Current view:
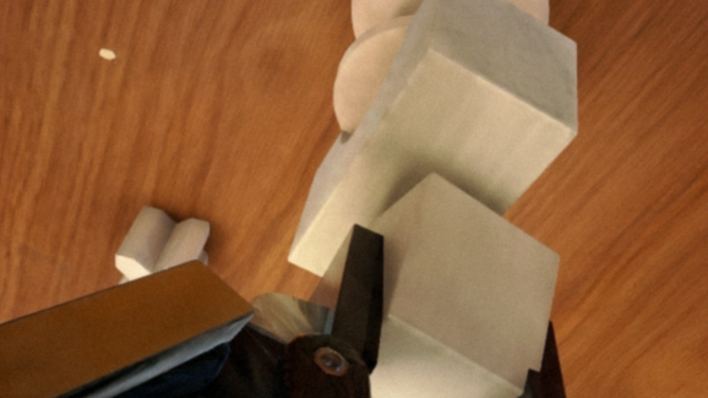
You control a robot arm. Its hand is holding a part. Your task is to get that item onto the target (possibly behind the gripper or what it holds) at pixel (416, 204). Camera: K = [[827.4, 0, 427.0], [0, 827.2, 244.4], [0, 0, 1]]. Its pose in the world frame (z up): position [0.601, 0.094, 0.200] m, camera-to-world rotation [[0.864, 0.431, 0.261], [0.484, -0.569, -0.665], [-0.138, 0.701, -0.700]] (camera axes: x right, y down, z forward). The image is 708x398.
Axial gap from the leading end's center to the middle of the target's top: 4.6 mm
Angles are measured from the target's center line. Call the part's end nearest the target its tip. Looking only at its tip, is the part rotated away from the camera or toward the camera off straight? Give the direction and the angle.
Toward the camera, 9°
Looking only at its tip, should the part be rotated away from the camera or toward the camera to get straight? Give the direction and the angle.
Away from the camera, 9°
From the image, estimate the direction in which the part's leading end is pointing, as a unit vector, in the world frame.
[0.03, 0.18, -0.98]
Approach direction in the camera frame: [0.14, -0.70, 0.70]
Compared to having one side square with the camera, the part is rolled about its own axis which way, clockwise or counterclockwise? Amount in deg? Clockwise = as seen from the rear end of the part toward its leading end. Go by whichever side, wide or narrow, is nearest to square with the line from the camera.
26° clockwise
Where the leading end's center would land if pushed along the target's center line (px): [456, 227]
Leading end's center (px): [453, 244]
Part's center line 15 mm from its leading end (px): [434, 310]
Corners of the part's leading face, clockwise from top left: [353, 234], [433, 168], [562, 254], [470, 305]
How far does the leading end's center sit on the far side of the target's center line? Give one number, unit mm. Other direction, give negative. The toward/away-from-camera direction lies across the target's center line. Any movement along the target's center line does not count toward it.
3.7
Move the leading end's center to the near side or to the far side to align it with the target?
Near side
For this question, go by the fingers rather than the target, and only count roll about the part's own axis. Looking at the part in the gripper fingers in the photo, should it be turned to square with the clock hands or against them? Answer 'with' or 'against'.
against
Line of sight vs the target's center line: 43°
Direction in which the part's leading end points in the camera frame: [0.25, -0.78, 0.58]
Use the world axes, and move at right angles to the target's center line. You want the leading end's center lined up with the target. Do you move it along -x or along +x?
-x
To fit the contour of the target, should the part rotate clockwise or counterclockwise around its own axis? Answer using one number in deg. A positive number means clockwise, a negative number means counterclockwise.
-7
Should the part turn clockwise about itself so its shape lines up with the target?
No
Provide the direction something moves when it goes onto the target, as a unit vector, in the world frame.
[0.00, 0.00, -1.00]
